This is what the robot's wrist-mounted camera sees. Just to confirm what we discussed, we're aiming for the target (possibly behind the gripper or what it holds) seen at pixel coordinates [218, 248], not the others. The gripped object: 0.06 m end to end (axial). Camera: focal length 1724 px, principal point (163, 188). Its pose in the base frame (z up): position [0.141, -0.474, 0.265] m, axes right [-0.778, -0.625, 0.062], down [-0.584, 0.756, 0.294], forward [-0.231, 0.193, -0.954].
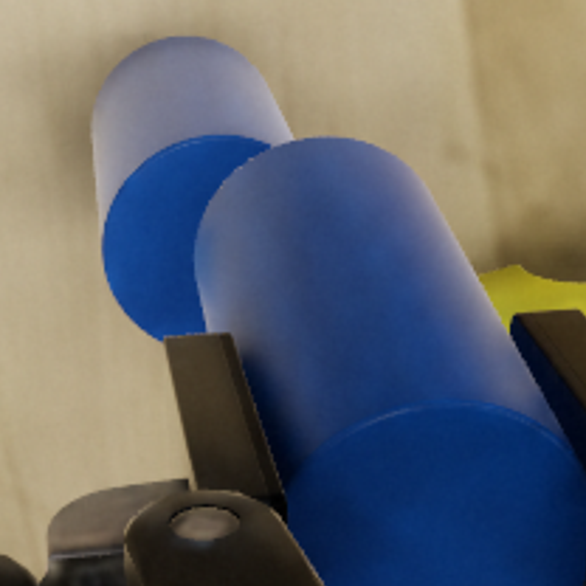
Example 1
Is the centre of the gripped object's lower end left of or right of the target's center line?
right
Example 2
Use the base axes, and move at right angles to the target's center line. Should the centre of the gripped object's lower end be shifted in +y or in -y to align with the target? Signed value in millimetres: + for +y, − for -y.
10.1
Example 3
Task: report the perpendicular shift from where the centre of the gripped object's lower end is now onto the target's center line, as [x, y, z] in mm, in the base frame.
[5.1, 10.1, 0.0]
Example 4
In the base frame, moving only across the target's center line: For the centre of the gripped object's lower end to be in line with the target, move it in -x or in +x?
+x
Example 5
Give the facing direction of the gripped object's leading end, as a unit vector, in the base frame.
[0.09, -0.08, -0.99]
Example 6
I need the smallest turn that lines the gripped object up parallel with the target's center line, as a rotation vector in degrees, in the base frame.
[4, 5, 0]
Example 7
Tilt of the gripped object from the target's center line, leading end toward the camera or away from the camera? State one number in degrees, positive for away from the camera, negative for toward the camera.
-7
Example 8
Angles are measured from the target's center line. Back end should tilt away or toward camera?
toward
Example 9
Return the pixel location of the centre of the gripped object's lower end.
(317, 250)
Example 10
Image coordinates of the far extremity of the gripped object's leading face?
(353, 352)
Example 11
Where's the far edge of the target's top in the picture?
(256, 350)
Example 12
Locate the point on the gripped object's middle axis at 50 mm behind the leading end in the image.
(408, 488)
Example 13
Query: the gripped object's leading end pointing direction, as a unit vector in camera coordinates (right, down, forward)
[-0.08, -0.40, 0.91]
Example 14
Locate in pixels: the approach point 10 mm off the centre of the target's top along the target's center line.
(226, 275)
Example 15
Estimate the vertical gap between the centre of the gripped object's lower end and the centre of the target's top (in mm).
14.7 mm
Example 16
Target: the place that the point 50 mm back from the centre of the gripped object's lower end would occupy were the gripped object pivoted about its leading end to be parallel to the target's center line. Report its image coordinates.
(400, 433)
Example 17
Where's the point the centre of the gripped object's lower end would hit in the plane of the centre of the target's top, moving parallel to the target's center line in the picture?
(300, 212)
